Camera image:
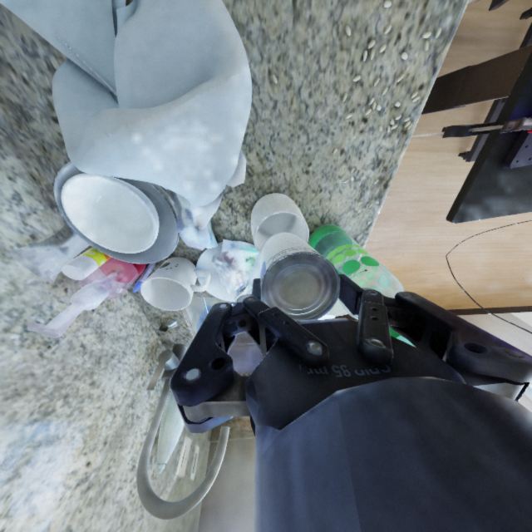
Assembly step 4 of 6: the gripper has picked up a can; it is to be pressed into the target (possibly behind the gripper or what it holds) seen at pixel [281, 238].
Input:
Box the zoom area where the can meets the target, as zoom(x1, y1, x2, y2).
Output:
zoom(190, 180, 390, 380)
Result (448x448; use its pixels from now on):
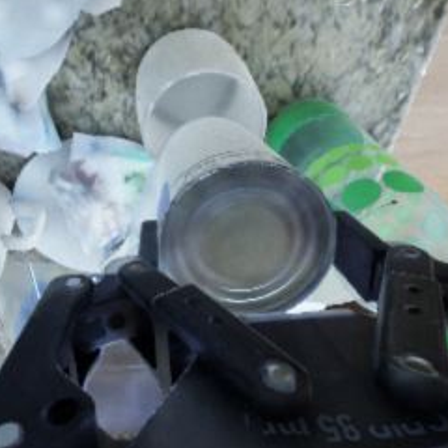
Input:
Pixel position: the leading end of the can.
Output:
(210, 170)
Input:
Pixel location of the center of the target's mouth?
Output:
(204, 130)
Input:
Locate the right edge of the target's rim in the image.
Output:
(262, 111)
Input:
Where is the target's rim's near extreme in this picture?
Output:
(187, 75)
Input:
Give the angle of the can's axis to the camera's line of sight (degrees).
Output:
18.5
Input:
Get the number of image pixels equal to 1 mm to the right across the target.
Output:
1.4
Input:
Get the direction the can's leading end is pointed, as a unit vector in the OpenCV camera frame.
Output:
[-0.03, -0.35, 0.94]
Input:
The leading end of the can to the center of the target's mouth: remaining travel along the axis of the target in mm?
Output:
Can't tell exactly from this far: about 12 to 39 mm. A closer look would settle it.
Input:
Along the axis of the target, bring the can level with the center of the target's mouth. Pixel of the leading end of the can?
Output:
(206, 156)
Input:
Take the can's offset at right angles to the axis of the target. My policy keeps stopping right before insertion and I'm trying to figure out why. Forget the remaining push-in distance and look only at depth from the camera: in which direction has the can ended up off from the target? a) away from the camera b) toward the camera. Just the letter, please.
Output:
a
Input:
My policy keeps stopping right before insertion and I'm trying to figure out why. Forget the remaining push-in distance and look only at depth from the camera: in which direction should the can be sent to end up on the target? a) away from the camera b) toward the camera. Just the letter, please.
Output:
b
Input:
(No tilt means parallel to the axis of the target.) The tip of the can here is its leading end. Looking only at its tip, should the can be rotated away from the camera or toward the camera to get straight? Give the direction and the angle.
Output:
Toward the camera, 15.4°
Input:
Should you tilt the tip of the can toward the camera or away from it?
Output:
toward
